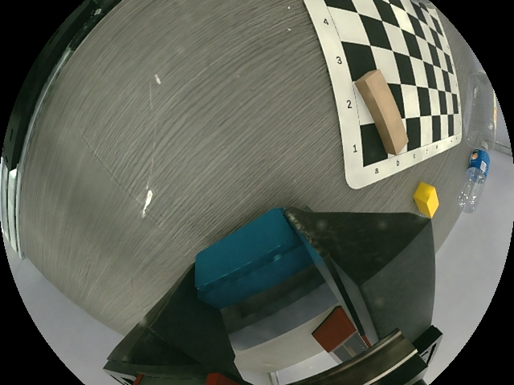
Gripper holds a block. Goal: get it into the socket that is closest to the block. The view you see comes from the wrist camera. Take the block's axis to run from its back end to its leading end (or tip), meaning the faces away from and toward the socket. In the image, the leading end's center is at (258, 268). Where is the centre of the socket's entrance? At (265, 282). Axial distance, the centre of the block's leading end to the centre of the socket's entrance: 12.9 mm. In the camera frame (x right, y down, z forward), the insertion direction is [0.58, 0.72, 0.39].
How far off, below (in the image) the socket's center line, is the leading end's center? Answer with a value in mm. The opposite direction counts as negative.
-4.5
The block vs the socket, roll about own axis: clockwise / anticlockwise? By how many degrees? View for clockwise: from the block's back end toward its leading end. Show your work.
Across its leading end, its midline runs from (217, 289) to (304, 242)
Matched to the socket, that would run from (217, 290) to (304, 241)
So it's rolled about 1° clockwise
Answer: clockwise, 1 degree
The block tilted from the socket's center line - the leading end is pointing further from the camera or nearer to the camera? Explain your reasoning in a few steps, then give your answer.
Leading end at (258, 268)
20 mm back along its center line: (240, 251)
If it were straight, that would be at (237, 250)
The difference has a component of 3.0 px nearer to the camera
At about 1.0 px/mm, that's 3.0 / 1.0 = 3.0 mm
Its back end leans asin(3.0 / 20) = 9° that way, so its leading end points further from the camera
Answer: further
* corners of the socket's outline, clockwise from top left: (225, 286), (297, 239), (319, 272), (229, 323)
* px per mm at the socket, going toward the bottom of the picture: 1.5
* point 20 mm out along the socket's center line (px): (245, 268)
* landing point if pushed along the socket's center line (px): (270, 278)
